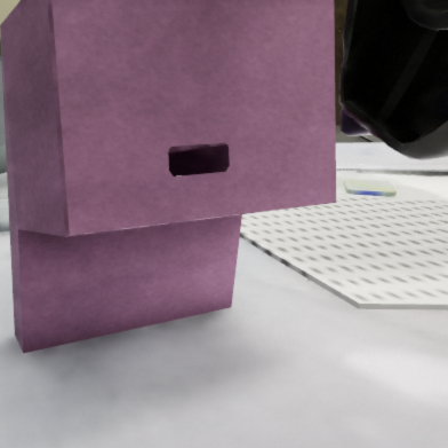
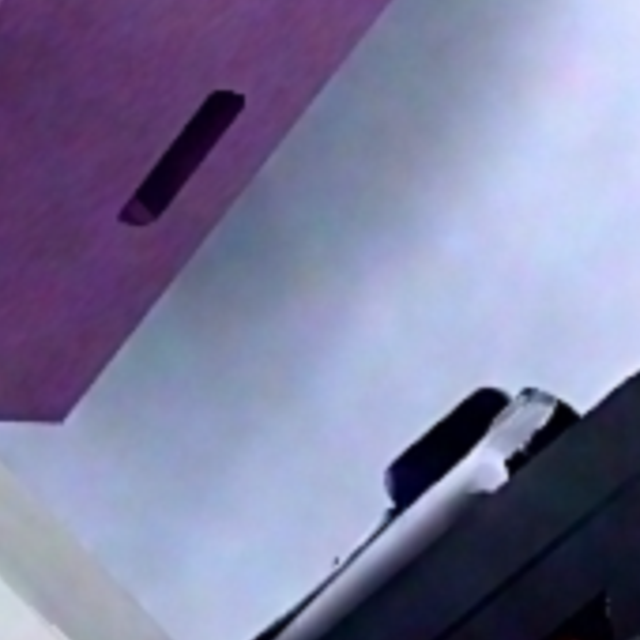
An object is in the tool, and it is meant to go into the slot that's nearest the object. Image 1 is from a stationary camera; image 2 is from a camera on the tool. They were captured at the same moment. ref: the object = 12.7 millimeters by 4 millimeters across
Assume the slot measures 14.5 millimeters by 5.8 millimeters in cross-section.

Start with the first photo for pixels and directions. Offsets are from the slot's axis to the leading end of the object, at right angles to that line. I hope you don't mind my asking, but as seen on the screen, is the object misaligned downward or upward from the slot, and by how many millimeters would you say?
Upward, 2.2 mm

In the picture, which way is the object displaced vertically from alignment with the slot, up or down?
Up

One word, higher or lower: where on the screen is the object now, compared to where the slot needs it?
higher

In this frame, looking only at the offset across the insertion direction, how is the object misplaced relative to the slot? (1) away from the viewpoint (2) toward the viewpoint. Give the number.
1

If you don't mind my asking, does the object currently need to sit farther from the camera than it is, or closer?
closer

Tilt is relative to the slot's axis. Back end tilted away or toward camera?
toward
